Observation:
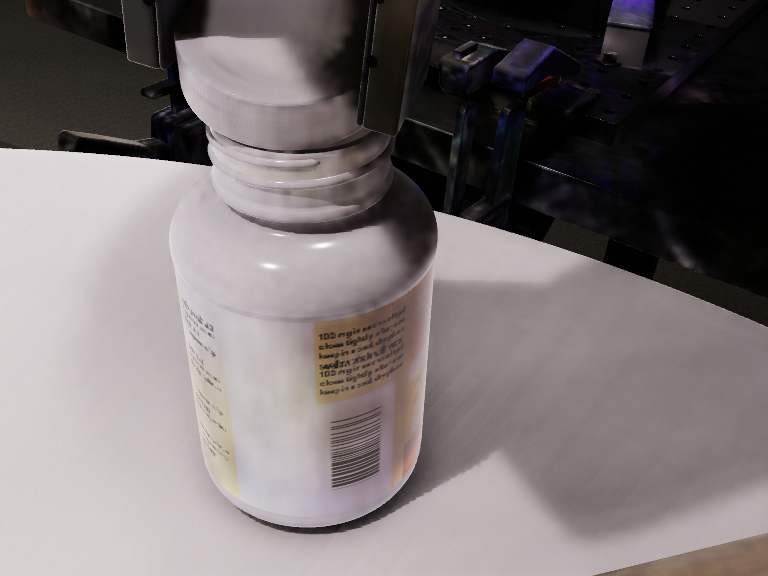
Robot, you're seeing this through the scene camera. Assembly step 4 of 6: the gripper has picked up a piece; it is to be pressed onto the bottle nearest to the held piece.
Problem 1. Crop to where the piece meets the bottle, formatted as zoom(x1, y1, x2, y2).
zoom(100, 0, 450, 350)
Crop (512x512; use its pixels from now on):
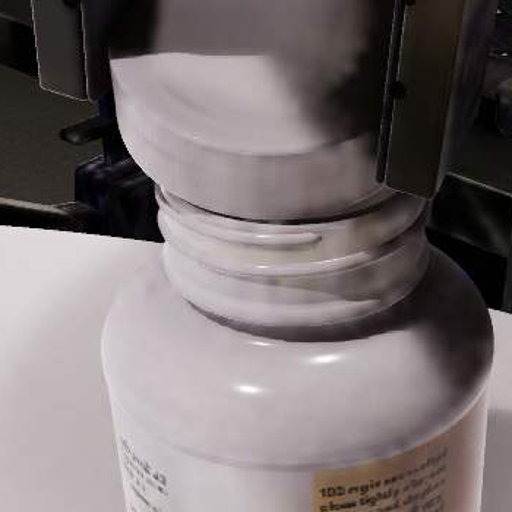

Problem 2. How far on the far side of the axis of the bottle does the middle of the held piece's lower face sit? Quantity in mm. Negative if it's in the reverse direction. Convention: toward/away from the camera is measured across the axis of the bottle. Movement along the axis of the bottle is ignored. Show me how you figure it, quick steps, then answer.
Bottom at (273,104), bottle at (294,162)
Gap along the axis ≈ 7.0 mm
Pushed straight on, it lands at (276,154)
Its miss has a component of 8.3 px further from the camera
Scale that way ≈ 3.3 px/mm
Offset = 8.3 / 3.3 = 2.5 mm
Final answer: +2.5

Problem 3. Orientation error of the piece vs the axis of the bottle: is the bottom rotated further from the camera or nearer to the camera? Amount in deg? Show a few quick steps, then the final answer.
If it were straight, the piece would be seen about 67° from end-on
It's seen about 47° from end-on
Its back end leans 67 - 47 = 20° nearer to the camera, so its bottom points further from the camera
Final answer: Further, 20 degrees
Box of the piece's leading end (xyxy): [117, 2, 426, 221]
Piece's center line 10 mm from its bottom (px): (271,43)
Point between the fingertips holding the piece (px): (261,112)
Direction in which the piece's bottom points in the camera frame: [-0.07, 0.53, 0.84]
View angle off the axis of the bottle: 64 degrees
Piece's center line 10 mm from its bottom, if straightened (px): (270,28)
